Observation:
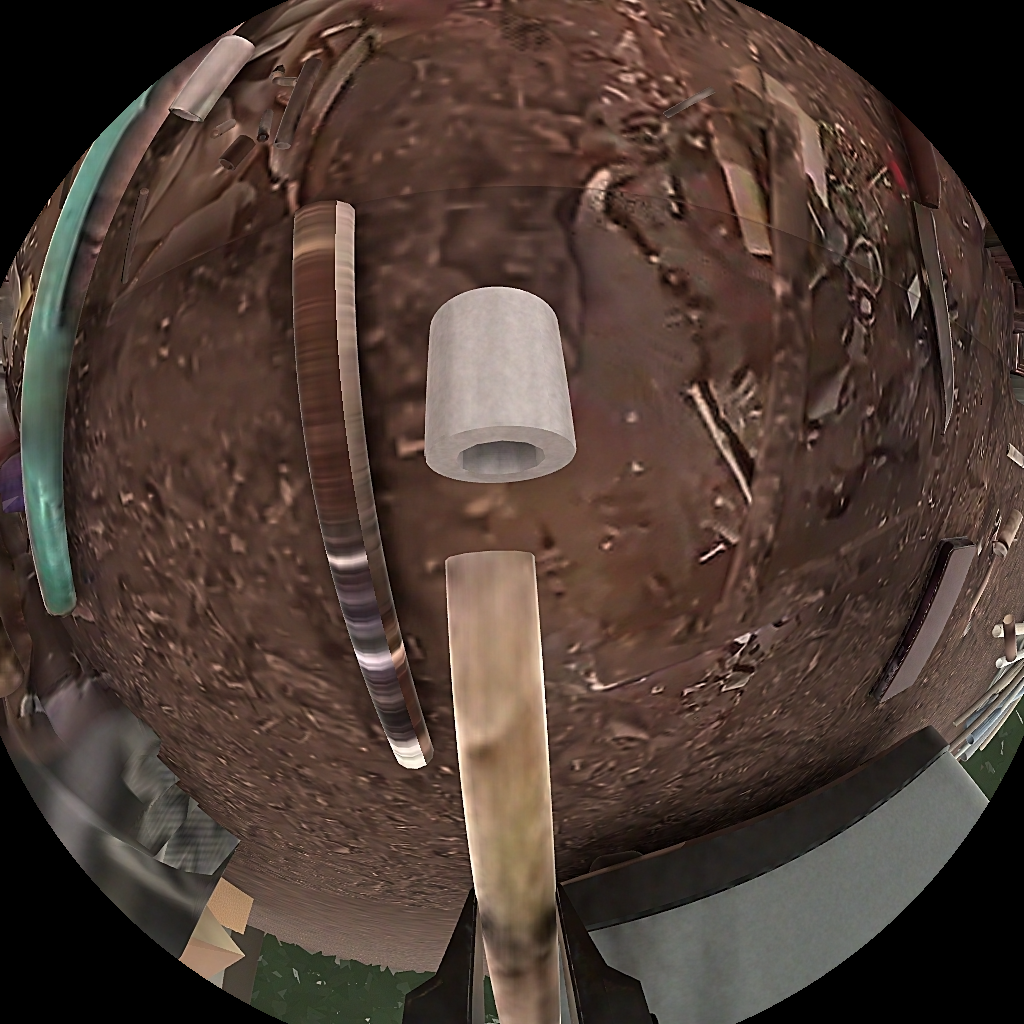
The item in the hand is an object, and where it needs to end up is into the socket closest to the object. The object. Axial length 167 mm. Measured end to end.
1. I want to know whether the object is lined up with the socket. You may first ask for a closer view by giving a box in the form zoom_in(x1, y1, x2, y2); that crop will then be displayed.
zoom_in(100, 370, 710, 980)
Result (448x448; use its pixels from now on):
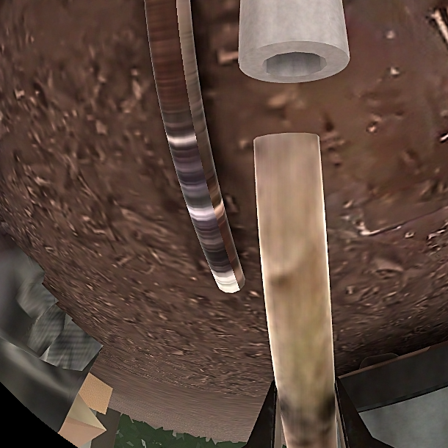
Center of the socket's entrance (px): [294, 65]
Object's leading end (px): [286, 138]
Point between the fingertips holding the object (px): [305, 379]
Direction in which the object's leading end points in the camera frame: [-0.07, -0.96, 0.27]
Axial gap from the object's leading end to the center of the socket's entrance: 21 mm
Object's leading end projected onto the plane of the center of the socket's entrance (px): [283, 67]
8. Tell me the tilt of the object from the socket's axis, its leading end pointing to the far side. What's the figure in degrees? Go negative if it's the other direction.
2
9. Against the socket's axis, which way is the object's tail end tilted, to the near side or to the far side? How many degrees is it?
2° to the near side
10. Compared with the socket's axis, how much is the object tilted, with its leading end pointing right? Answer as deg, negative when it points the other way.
0
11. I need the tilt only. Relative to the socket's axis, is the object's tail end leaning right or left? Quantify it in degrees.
0°
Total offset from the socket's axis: 3 mm
